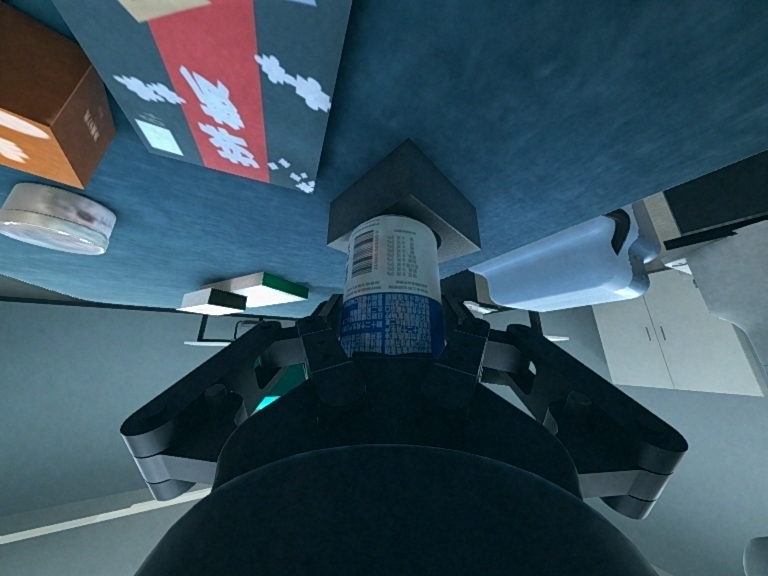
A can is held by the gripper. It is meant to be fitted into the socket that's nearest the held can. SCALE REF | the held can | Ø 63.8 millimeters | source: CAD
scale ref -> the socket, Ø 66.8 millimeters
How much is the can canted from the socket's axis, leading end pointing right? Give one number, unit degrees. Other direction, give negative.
0.6
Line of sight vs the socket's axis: 62.7 degrees
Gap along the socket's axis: 5.1 mm
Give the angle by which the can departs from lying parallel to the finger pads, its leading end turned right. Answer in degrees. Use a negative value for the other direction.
0.0
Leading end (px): [392, 235]
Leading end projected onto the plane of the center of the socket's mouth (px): [392, 229]
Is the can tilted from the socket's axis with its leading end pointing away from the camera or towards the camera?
Away
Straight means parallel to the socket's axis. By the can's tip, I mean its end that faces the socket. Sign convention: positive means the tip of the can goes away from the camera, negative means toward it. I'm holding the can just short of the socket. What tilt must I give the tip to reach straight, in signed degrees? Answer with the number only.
-5.6
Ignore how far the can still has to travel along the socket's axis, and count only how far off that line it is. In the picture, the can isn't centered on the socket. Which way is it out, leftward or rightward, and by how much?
Leftward, 7.8 mm
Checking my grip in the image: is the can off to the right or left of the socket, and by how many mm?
Left, 7.8 mm
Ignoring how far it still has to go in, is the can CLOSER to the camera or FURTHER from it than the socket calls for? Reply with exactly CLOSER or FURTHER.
CLOSER
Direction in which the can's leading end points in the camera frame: [0.02, -0.93, 0.38]
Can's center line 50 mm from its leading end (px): [391, 298]
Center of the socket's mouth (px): [402, 245]
